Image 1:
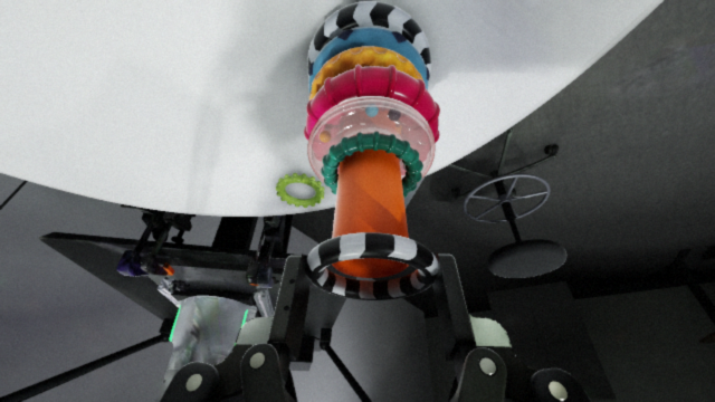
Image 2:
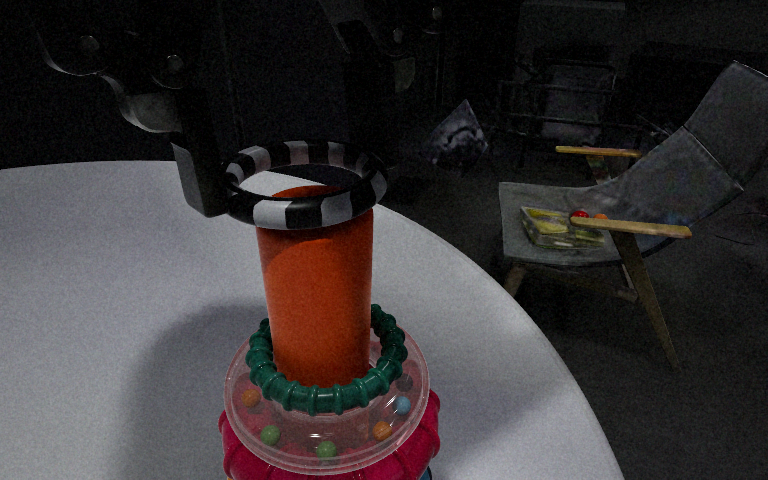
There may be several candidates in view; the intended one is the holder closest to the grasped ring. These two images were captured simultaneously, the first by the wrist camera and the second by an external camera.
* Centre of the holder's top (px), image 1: (370, 265)
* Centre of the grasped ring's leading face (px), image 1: (370, 260)
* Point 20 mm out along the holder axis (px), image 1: (370, 306)
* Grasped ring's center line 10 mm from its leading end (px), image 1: (370, 281)
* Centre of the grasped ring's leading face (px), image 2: (301, 192)
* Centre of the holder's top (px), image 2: (314, 206)
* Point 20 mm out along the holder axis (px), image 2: (311, 150)
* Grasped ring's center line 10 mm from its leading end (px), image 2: (299, 165)
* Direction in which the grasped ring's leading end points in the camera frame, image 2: [-0.01, 0.86, 0.52]
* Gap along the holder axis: 1.5 mm
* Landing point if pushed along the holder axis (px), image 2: (301, 196)
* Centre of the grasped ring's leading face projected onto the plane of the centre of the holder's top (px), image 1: (370, 257)

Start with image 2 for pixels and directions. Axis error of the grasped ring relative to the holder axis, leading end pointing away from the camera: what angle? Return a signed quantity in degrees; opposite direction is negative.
0

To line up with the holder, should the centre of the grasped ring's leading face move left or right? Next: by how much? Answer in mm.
4.1 mm right

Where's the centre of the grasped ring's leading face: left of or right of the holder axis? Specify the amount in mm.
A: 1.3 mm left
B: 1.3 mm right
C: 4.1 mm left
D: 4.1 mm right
C

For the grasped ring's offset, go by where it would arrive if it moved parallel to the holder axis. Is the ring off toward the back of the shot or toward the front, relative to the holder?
Toward the back
